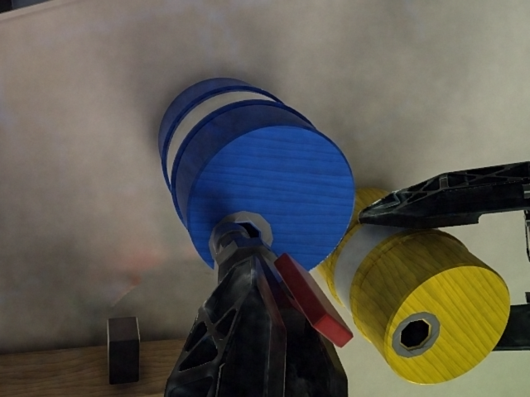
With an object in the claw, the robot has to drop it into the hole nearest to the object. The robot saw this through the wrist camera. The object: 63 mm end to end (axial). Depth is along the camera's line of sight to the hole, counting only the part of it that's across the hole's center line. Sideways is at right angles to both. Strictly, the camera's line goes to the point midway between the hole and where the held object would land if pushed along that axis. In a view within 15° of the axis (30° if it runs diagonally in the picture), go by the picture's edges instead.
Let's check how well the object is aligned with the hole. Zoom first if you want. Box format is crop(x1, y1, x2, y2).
crop(170, 180, 290, 300)
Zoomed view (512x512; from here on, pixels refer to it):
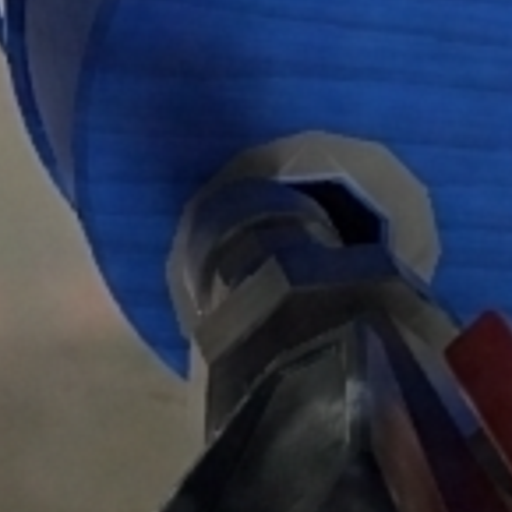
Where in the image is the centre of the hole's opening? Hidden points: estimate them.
[305, 261]
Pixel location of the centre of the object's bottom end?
[245, 229]
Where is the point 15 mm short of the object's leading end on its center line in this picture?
[301, 331]
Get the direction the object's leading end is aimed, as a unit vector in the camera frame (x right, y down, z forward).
[-0.33, -0.44, 0.84]
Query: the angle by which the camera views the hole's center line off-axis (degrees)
29.6°
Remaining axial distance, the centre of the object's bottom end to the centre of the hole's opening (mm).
2.2 mm
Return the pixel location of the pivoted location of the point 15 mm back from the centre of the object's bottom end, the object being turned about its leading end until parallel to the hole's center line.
[290, 316]
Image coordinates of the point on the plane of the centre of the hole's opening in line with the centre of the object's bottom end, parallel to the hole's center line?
[239, 218]
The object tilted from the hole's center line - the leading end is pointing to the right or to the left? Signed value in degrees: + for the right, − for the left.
-0.5
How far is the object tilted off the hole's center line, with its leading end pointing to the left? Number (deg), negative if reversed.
0.5
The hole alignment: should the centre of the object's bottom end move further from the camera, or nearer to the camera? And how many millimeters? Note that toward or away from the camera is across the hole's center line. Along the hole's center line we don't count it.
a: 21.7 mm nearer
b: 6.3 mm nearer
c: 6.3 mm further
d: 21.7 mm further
c
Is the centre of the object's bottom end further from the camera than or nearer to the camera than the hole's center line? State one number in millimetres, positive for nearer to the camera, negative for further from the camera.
6.3
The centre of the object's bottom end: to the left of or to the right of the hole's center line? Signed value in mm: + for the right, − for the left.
-2.9
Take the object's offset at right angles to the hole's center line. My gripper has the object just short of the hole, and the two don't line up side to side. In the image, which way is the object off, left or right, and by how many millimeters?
Left, 2.9 mm
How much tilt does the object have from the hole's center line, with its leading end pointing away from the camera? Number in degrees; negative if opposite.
-6.0
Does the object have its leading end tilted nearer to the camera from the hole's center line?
Yes
